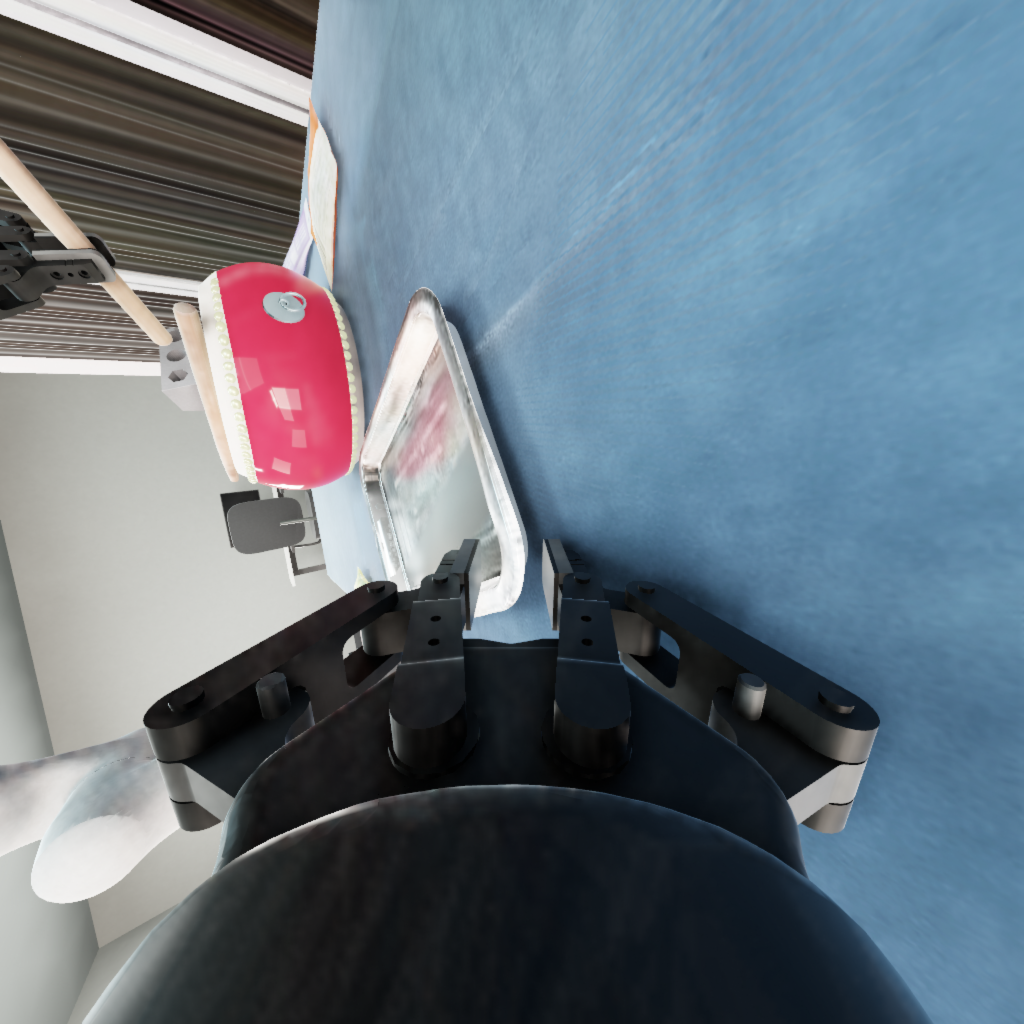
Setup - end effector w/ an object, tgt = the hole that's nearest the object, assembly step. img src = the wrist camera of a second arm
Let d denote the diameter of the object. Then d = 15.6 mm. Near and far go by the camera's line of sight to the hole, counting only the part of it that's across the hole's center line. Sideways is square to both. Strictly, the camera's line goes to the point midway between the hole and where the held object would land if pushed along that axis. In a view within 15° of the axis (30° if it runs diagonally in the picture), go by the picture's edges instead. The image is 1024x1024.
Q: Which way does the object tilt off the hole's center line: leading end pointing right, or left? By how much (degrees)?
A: 0.3° left
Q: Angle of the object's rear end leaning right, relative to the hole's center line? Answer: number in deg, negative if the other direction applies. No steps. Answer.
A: 0.3
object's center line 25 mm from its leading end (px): (146, 320)
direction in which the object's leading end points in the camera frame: [-0.09, 0.43, 0.90]
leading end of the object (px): (166, 342)
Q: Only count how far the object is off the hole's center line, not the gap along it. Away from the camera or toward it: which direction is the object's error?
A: Away from the camera.
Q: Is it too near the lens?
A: No
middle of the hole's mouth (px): (176, 355)
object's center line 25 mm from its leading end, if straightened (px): (146, 320)
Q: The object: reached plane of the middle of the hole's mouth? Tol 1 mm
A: no
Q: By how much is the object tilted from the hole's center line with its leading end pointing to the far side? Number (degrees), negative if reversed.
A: -0.5
